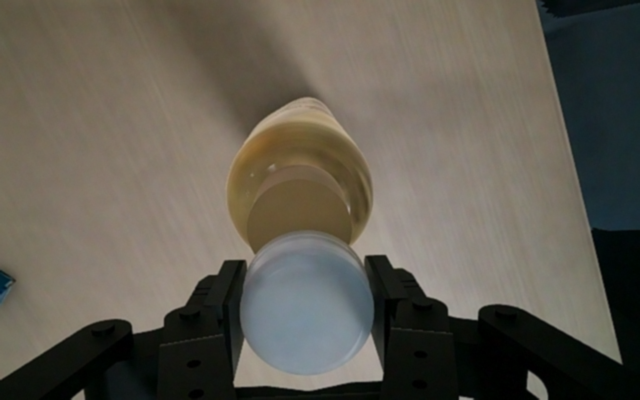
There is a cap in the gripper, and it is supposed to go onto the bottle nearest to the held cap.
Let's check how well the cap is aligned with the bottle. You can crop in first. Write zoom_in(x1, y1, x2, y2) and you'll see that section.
zoom_in(150, 30, 520, 400)
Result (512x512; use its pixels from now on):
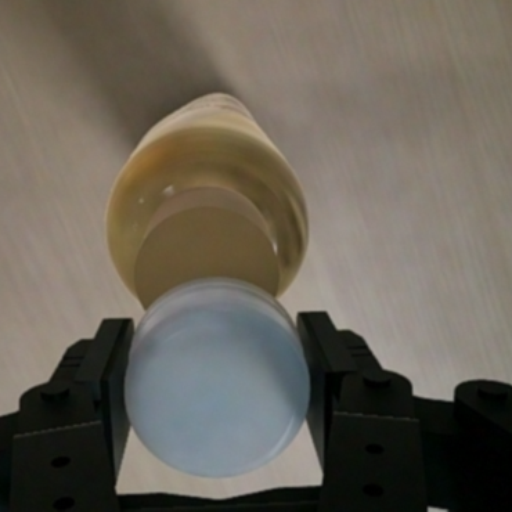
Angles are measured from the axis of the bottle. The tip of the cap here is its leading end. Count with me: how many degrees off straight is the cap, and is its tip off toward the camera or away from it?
5 degrees, away from the camera.
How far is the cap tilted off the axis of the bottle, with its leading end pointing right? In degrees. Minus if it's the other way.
-1
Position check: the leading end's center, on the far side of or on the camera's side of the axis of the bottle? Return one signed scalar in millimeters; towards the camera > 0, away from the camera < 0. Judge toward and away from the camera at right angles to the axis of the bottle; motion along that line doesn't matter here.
-18.4
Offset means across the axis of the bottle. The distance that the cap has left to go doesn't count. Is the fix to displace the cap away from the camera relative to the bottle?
No
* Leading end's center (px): [216, 359]
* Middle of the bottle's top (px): [206, 277]
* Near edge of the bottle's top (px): [206, 205]
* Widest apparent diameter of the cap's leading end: 172 px
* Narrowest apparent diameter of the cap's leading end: 161 px
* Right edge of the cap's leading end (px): [301, 358]
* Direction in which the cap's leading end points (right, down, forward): [-0.05, -0.19, 0.98]
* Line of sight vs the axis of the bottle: 20 degrees
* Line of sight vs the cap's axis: 22 degrees
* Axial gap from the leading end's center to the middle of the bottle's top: 7.1 mm
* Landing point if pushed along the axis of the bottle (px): [216, 346]
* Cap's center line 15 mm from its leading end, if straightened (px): [216, 391]
